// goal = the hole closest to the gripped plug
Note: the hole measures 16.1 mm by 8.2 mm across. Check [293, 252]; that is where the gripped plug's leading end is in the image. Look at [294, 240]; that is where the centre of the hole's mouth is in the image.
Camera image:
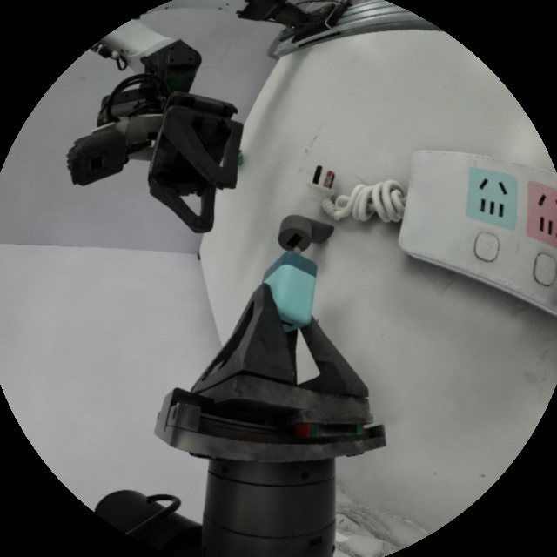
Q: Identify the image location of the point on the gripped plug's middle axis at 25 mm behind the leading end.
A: [287, 278]
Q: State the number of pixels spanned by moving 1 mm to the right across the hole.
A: 1.1
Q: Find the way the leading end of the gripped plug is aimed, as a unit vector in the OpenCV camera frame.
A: [0.20, -0.83, 0.52]
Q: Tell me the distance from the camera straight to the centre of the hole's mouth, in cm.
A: 18.7 cm
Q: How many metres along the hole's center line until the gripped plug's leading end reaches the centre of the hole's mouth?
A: 0.025 m
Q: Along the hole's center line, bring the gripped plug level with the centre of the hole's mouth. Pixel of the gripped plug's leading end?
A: [295, 232]
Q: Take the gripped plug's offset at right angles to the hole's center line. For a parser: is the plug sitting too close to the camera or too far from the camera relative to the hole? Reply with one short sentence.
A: It is too close to the camera.
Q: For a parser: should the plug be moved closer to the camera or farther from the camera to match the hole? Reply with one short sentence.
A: It should be moved farther from the camera.
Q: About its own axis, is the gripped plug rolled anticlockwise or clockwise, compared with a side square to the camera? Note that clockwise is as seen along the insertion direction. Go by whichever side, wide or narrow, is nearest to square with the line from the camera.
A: clockwise
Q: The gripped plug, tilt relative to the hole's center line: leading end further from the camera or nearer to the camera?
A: nearer
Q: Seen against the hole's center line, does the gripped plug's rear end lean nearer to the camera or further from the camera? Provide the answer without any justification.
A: further
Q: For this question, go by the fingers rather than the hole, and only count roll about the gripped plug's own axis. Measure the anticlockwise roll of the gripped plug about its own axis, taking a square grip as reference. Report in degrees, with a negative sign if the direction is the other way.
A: 5
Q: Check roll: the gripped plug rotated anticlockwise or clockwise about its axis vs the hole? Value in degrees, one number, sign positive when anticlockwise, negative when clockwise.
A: 2
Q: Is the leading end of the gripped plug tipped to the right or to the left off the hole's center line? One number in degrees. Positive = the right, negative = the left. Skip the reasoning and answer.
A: 5
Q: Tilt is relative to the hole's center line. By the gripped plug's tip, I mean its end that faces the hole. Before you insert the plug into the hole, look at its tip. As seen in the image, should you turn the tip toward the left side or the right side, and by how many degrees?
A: The left side, 5 degrees
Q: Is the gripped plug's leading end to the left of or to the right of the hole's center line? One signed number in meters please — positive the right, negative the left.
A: 0.000
